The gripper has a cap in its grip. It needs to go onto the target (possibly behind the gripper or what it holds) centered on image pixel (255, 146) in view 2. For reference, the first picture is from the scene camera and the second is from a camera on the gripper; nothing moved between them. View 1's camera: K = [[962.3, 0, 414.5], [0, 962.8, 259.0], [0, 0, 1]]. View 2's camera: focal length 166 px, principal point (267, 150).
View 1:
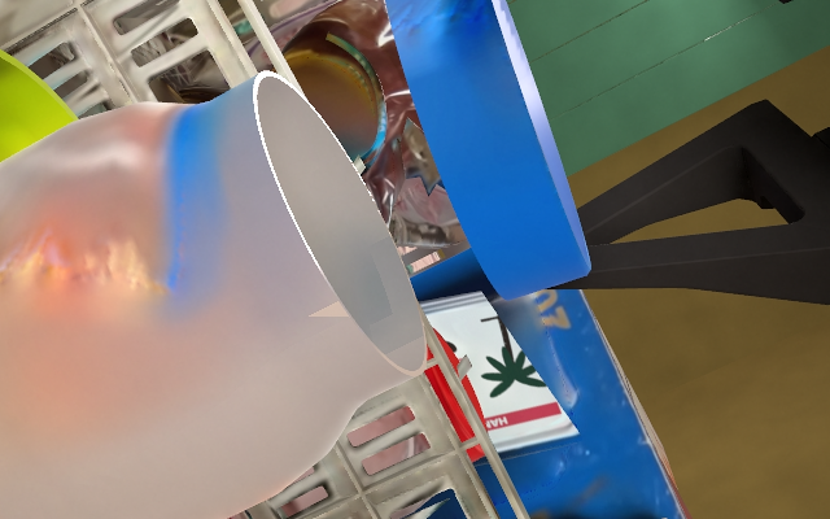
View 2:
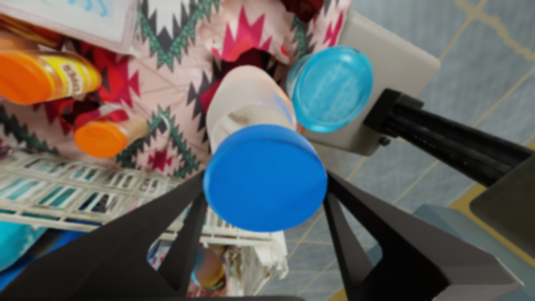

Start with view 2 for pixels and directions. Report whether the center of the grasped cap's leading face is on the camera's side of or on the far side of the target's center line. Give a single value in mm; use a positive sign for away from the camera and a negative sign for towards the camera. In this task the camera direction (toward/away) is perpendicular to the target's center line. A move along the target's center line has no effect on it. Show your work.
View 2: leading end at (265, 175), target at (255, 146)
View 1: leading end at (451, 125), target at (347, 222)
Let g be the gap along the axis, d the offset away from view 2's camera, and s the offset to the right in view 2
s ≈ 4.4 mm
In view 2 it looks 21.7 mm out along the axis: 0.52 g + 0.85 d - 0.03 s = 21.7
In view 1 it looks 29.1 mm out along the axis: 0.97 g + 0.2 d - 0.13 s = 29.1
Solving: g = 28.9 mm, d = 8.0 mm
Answer: 8.0

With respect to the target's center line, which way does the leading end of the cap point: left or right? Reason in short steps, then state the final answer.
Leading end at (265, 175)
10 mm back along its center line: (265, 184)
If it were straight, that would be at (267, 185)
The difference has a component of 1.4 px left
At about 1.49 px/mm, that's 1.4 / 1.49 = 0.9 mm
Its back end leans asin(0.9 / 10) = 5° that way, so its leading end points right
Answer: Right

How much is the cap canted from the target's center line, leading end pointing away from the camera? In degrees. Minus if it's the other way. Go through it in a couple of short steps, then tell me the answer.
Leading end at (265, 175)
10 mm back along its center line: (265, 184)
If it were straight, that would be at (267, 185)
The difference has a component of 1.1 px towards the camera
At about 1.07 px/mm, that's 1.1 / 1.07 = 1.0 mm
Its back end leans asin(1.0 / 10) = 6° that way, so its leading end points away from the camera
Answer: 6
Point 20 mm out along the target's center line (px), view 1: (429, 179)
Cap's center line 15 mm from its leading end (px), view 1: (519, 100)
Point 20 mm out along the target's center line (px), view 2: (256, 160)
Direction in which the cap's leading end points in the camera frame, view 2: [-0.02, -0.46, 0.89]
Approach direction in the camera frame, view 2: [-0.13, -0.54, 0.83]
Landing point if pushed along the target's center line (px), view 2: (261, 153)
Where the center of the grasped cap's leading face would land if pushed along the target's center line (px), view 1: (334, 187)

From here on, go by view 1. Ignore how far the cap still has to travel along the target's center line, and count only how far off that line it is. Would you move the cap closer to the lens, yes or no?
Yes

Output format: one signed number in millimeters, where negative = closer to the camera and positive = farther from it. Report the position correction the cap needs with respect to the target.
-4.3
